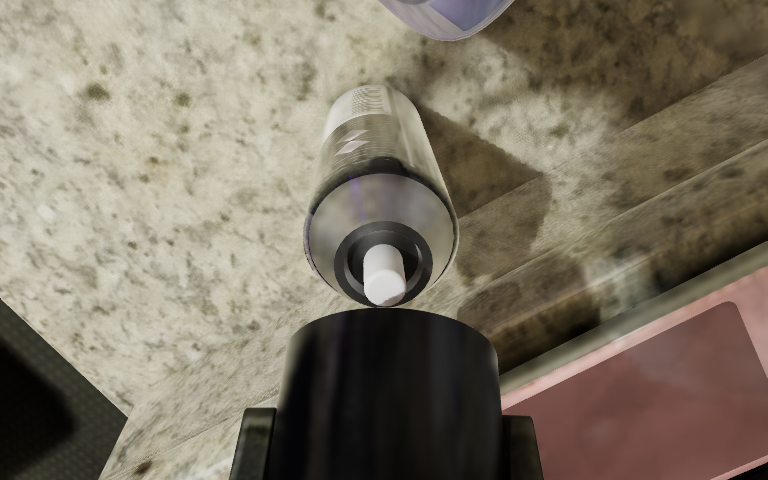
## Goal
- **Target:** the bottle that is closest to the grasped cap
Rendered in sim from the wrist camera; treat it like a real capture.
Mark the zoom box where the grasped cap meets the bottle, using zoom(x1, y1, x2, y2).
zoom(230, 170, 540, 480)
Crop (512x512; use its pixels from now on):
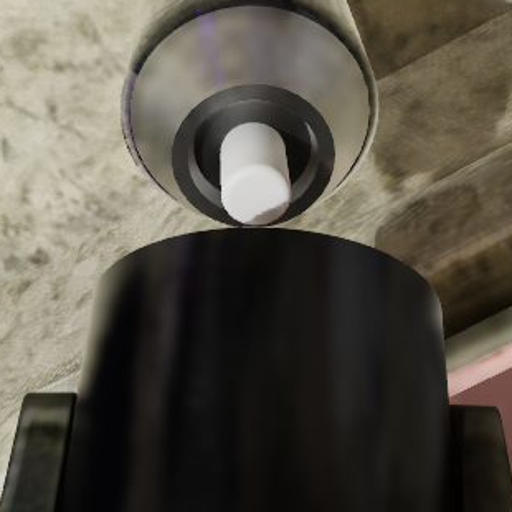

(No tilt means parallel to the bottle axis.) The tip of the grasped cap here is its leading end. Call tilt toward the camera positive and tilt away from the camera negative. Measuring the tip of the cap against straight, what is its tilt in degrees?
+25°

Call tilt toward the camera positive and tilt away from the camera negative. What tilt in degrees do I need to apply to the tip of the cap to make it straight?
-25°

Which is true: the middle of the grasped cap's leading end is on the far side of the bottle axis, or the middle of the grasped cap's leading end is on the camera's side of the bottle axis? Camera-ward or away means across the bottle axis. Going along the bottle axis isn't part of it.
Far side

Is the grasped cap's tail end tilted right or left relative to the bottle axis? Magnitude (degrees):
Left, 6°
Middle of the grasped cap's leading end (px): x=265, y=316
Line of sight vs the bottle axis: 31°
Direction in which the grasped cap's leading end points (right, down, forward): [0.04, -0.79, 0.62]
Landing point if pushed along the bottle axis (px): x=258, y=225
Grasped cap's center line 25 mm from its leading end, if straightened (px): x=275, y=441
